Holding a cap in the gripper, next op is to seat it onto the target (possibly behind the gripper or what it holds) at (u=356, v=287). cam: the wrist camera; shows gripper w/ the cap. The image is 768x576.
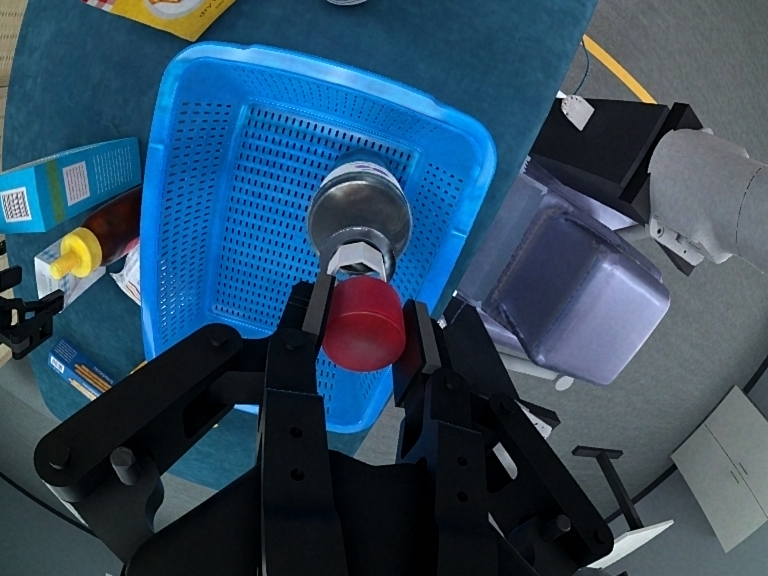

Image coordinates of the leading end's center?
[363, 308]

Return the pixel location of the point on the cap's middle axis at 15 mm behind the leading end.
[363, 333]

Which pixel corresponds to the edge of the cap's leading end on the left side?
[325, 307]

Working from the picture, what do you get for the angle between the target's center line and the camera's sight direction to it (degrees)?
28°

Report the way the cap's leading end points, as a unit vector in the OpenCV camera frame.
[-0.04, -0.54, 0.84]

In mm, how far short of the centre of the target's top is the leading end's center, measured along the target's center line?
3.5 mm

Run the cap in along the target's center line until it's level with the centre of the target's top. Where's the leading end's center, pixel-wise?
[363, 304]

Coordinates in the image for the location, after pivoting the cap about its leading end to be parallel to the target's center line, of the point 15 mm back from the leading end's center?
[363, 331]

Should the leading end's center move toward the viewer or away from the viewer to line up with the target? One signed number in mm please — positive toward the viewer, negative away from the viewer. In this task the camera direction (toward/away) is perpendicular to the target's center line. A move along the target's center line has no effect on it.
7.6

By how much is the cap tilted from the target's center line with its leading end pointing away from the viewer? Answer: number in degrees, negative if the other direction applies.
-4

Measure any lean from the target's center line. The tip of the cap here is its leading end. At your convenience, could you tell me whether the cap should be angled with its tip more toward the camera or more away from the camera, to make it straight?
Away

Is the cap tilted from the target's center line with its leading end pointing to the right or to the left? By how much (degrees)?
right, 1°
